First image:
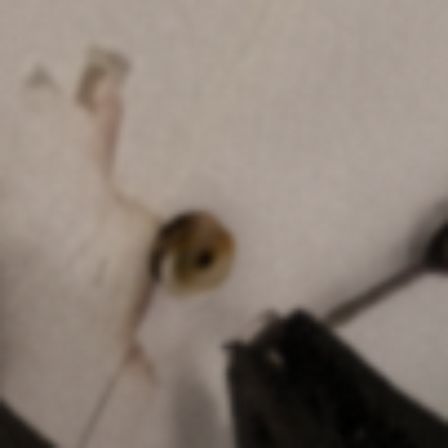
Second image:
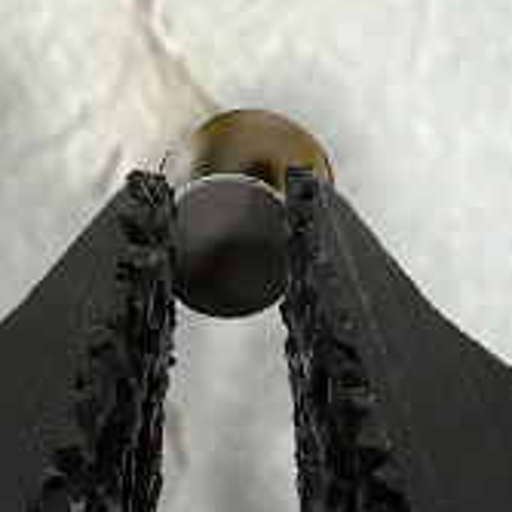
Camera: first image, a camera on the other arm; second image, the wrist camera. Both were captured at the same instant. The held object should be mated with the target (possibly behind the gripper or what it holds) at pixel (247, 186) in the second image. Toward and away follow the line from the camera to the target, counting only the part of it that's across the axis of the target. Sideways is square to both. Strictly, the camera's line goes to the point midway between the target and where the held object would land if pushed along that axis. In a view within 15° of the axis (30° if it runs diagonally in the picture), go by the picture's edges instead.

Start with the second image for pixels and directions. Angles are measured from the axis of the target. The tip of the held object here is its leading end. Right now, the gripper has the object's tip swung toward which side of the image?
Left
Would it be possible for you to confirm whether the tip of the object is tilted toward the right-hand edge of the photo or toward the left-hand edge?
It is tilted toward the left-hand edge.
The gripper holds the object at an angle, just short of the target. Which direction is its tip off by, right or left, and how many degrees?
Left, 13 degrees
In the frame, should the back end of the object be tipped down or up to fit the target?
up
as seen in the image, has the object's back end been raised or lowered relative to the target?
it's been lowered.
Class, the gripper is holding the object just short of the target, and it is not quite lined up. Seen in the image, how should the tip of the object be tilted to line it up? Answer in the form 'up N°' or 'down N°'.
down 15°
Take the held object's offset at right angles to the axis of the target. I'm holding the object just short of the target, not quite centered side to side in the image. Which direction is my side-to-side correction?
Leftward.
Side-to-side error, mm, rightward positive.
3 mm
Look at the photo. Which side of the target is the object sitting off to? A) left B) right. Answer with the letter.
B
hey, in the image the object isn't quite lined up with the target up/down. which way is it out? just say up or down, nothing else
down
